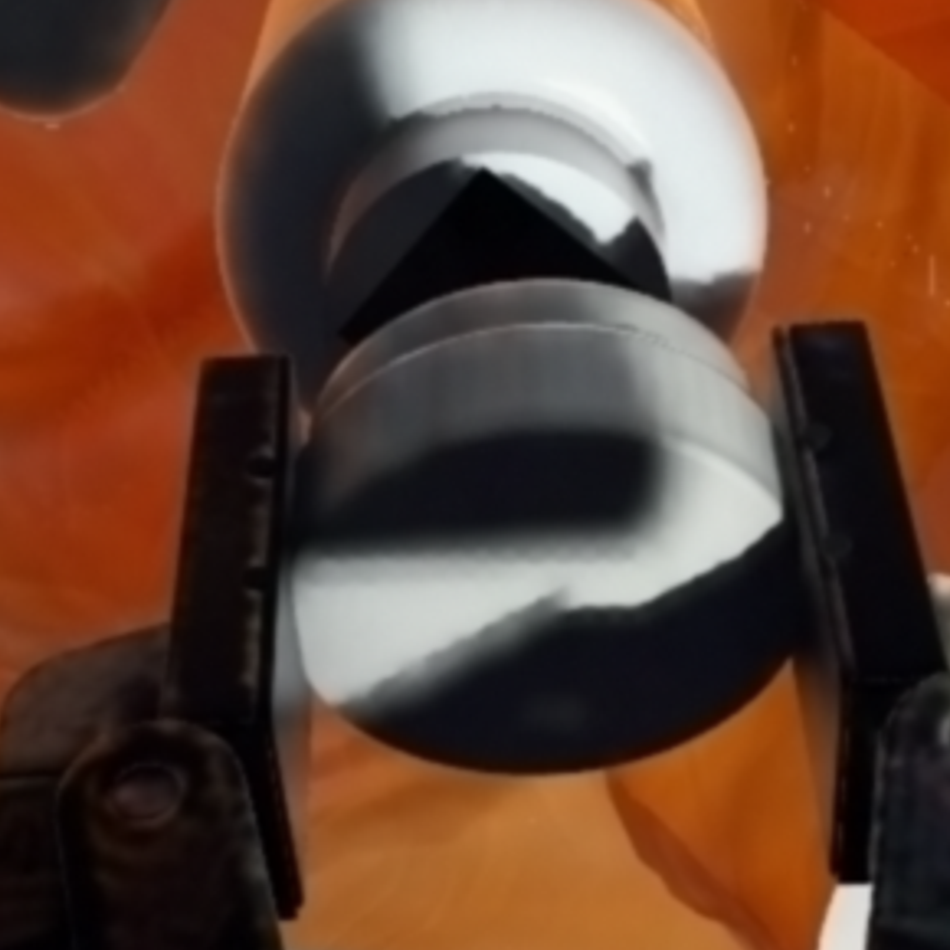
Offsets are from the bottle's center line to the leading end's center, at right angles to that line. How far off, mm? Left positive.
-2 mm
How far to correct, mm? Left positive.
2 mm
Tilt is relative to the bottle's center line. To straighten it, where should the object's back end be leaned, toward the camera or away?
It should be leaned toward the camera.
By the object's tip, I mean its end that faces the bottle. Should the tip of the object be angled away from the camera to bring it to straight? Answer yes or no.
yes
